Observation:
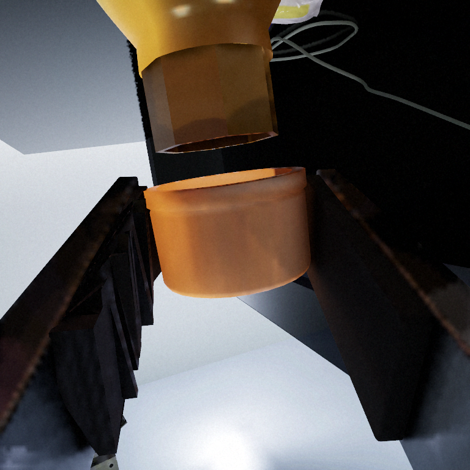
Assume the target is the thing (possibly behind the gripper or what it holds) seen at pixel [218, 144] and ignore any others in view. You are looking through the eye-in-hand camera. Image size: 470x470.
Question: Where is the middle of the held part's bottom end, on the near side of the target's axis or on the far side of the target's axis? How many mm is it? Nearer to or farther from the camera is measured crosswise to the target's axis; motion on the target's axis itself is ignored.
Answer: Unclear from this view: probably between 8 mm to the near side and 3 mm to the far side. I'd look again from closer, or from another side.

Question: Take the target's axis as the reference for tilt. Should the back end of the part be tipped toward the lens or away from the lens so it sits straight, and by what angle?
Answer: Toward the lens, 4°

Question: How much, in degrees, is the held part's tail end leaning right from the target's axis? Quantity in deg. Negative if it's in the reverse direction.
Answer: 0

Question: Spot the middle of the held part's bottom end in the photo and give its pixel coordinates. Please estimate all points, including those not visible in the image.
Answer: (224, 178)

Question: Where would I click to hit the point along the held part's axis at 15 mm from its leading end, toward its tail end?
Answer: (234, 252)

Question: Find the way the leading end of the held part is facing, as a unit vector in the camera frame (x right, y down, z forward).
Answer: [-0.14, -0.97, -0.22]

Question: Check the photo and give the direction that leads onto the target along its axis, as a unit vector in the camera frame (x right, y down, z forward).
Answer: [-0.15, -0.98, -0.15]

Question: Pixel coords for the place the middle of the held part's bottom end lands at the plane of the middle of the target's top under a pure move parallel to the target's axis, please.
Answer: (218, 141)

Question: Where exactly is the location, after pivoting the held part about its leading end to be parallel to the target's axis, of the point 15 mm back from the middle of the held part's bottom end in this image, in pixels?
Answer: (235, 253)
